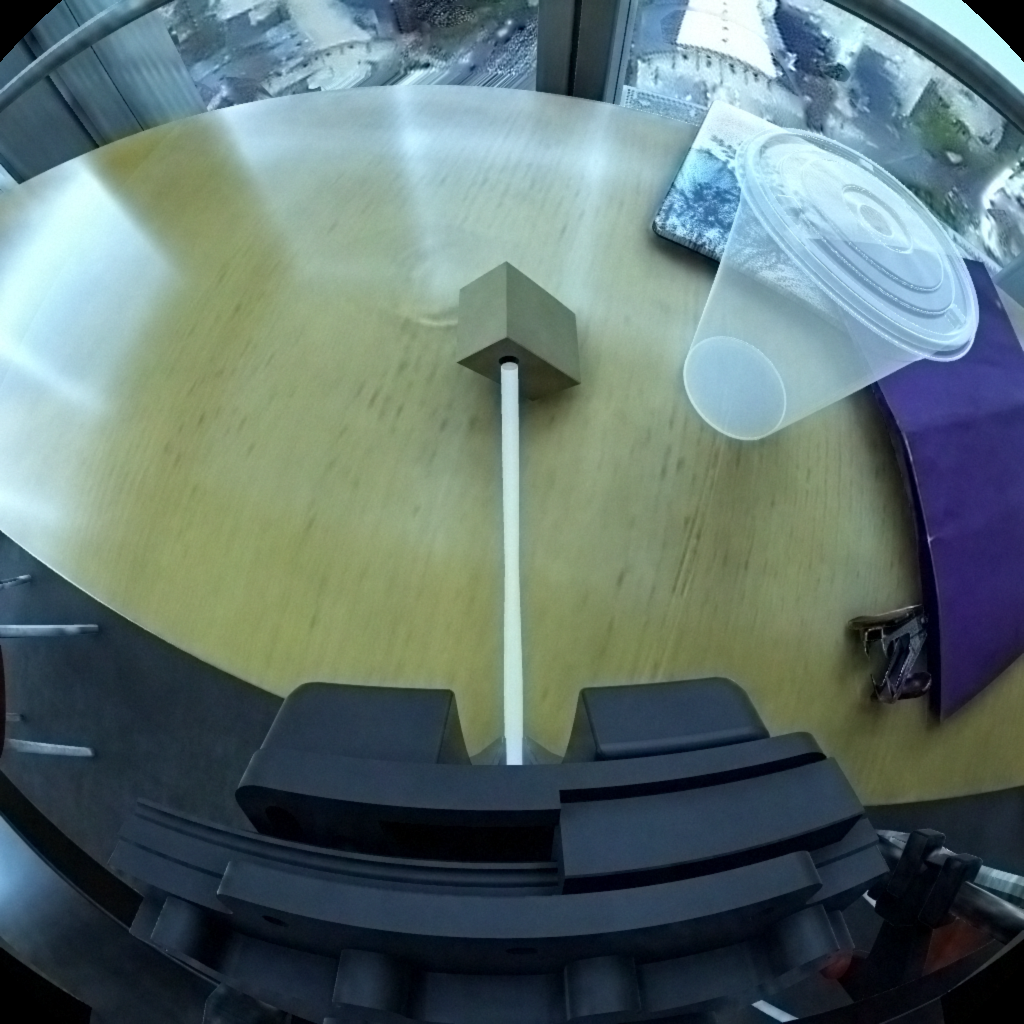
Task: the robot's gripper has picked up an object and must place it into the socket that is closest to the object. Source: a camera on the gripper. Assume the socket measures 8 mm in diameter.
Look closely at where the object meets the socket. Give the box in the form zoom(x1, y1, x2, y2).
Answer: zoom(430, 330, 550, 450)
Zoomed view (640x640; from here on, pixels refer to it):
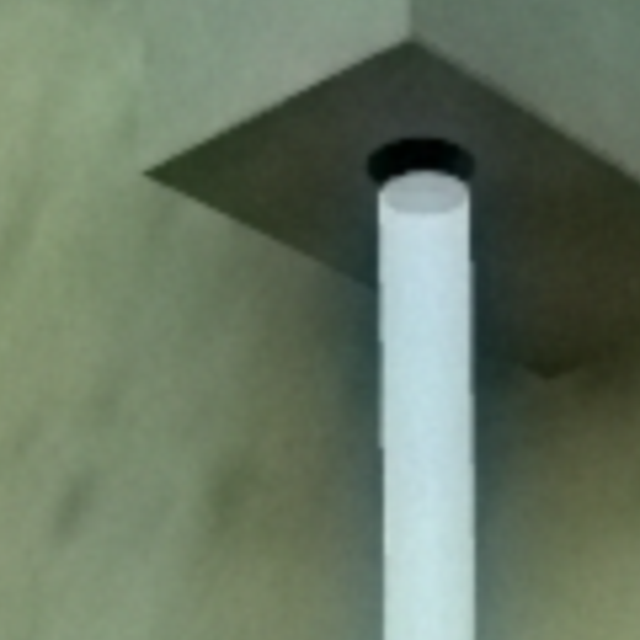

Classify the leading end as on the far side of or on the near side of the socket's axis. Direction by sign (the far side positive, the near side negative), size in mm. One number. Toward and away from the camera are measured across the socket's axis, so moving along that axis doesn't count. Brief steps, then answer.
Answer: Leading end at (424, 194), socket at (420, 166)
Gap along the axis ≈ 0.5 mm
Pushed straight in, it lands at (424, 188)
Its miss has a component of 21.9 px to the far side
Scale that way ≈ 6.85 px/mm
Offset = 21.9 / 6.85 = 3.2 mm
=> 3.2
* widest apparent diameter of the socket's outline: 111 px
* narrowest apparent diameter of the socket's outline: 56 px
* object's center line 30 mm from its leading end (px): (428, 565)
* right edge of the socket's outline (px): (476, 165)
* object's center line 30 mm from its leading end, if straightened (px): (427, 565)
